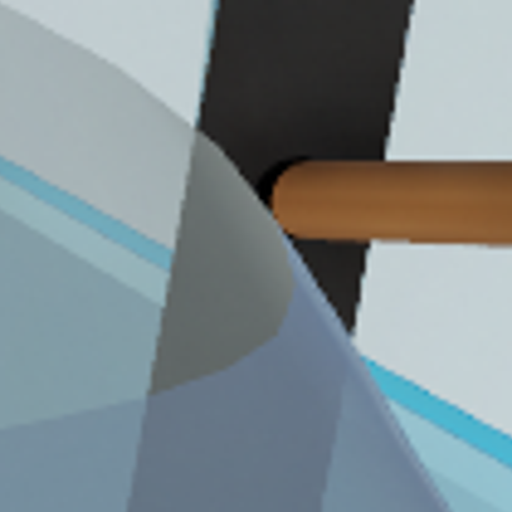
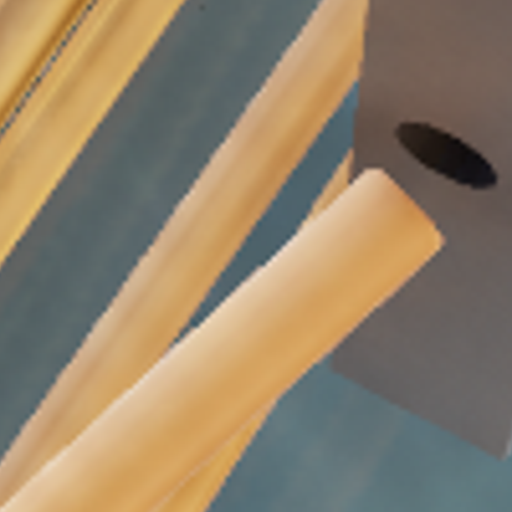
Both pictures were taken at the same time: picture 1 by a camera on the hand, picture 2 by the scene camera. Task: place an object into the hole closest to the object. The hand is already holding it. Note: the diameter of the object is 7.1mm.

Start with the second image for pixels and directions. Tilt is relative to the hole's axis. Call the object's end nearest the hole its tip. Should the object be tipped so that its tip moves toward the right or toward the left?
Its tip should move toward the left.
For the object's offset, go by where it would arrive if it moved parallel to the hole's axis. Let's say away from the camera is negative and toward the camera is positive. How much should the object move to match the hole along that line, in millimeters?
+1 mm
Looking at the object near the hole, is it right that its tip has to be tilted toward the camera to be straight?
No
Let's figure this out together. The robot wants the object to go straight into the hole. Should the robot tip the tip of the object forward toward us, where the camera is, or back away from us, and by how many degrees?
Back away from us, 14 degrees.
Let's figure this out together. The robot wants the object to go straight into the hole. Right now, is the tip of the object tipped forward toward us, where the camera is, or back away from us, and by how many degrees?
Forward toward us, 14 degrees.
